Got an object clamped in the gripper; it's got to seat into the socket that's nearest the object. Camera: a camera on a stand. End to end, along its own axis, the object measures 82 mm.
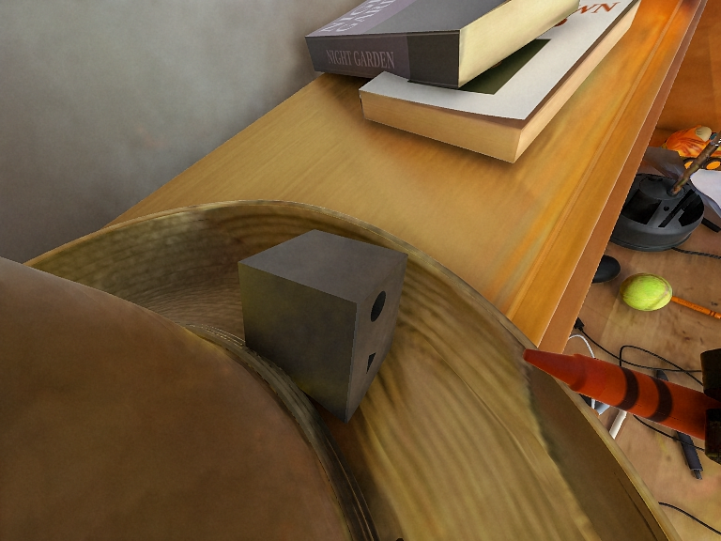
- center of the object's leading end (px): (523, 353)
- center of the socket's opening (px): (378, 306)
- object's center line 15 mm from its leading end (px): (607, 382)
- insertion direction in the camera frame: [-0.89, -0.27, 0.36]
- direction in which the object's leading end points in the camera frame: [-0.86, -0.26, 0.45]
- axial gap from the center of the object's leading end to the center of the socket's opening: 3.48 cm

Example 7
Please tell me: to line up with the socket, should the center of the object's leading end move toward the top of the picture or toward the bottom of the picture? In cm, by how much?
0.04 cm down

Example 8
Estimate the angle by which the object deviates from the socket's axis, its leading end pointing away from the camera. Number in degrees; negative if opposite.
5.4
